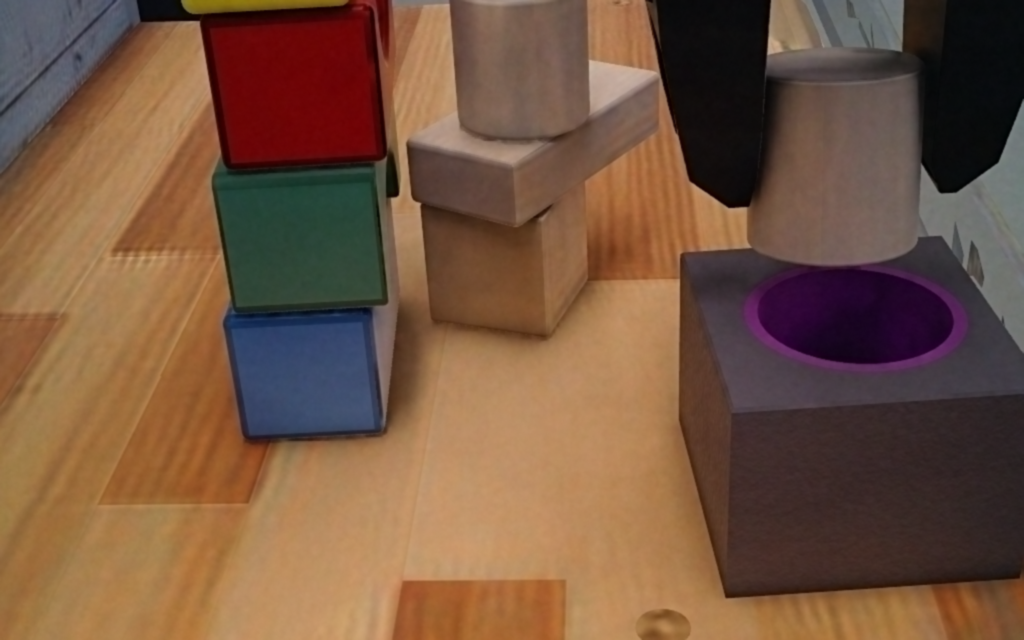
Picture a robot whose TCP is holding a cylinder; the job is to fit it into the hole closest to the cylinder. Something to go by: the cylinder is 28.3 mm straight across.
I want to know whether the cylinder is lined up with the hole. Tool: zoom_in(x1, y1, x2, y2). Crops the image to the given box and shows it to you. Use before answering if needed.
zoom_in(554, 80, 1024, 550)
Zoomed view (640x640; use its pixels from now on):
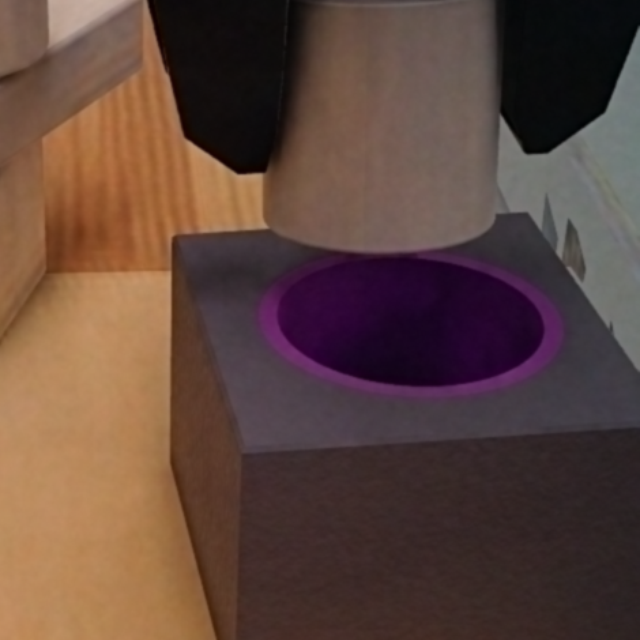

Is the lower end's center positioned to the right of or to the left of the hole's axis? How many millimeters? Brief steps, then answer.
Lower end at (377, 218), hole at (408, 318)
Gap along the axis ≈ 10.8 mm
Pushed straight in, it lands at (372, 293)
Its miss has a component of 38.2 px left
Scale that way ≈ 8.13 px/mm
Offset = 38.2 / 8.13 = 4.7 mm
So: Left, 4.7 mm

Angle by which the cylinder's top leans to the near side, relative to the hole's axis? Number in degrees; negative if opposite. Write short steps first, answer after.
If it were straight, the cylinder would be seen about 64° from end-on
It's seen about 72° from end-on
Its top leans 72 - 64 = 8° to the far side, so its lower end points to the near side
So: -8

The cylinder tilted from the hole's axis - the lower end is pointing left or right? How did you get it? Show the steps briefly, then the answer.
Lower end at (377, 218)
20 mm back along its center line: (381, 61)
If it were straight, that would be at (387, 69)
The difference has a component of 7.2 px left
At about 8.49 px/mm, that's 7.2 / 8.49 = 0.8 mm
Its top leans asin(0.8 / 20) = 2° that way, so its lower end points right
So: Right

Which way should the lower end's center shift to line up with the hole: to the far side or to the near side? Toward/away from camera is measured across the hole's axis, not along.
Near side

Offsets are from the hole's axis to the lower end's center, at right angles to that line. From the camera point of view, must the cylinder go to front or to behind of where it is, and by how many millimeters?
To front, 5.7 mm
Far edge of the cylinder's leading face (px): (381, 184)
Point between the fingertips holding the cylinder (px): (372, 116)
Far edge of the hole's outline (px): (412, 258)
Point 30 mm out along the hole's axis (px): (426, 95)
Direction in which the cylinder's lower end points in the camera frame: [0.06, 0.93, 0.36]
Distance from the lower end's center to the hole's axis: 7.4 mm
